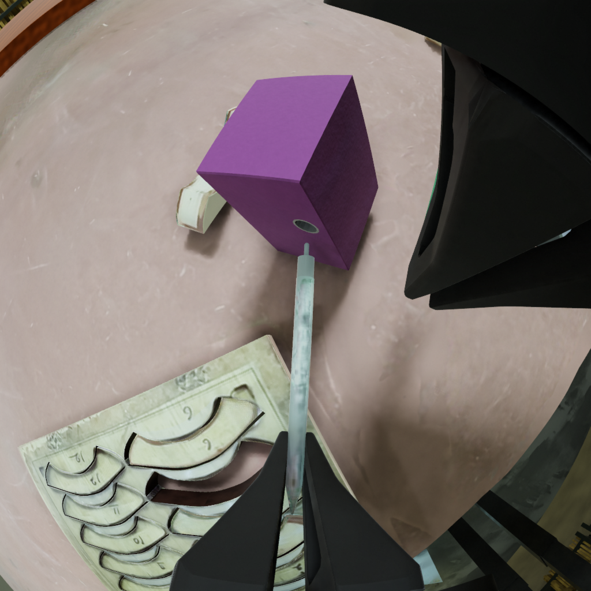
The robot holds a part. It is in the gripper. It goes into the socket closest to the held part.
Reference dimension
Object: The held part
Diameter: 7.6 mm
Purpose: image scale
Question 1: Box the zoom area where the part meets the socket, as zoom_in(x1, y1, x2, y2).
zoom_in(250, 210, 370, 330)
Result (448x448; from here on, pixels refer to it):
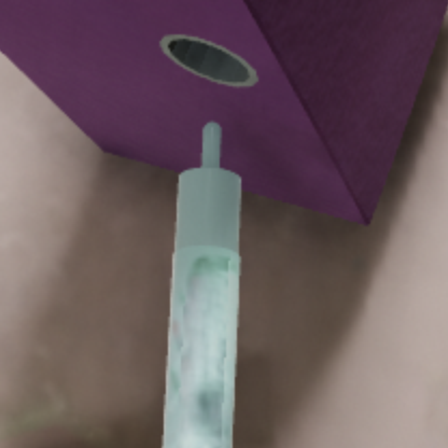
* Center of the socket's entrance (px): [208, 61]
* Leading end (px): [212, 122]
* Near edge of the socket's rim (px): [214, 46]
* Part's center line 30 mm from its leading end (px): [200, 372]
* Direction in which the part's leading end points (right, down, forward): [0.05, -0.97, 0.23]
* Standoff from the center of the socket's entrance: 4.1 mm
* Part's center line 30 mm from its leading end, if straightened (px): [115, 357]
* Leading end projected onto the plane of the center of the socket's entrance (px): [225, 92]
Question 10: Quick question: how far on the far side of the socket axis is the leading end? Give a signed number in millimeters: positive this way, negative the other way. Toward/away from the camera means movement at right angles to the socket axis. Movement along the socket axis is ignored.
7.9
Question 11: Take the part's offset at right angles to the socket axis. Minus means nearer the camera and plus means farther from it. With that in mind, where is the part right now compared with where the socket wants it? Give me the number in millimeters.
+7.9 mm
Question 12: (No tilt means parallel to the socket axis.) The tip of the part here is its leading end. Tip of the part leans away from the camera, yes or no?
Yes
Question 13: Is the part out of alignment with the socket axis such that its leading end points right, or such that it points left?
Left
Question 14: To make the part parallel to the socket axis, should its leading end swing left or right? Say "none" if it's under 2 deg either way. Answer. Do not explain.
Right
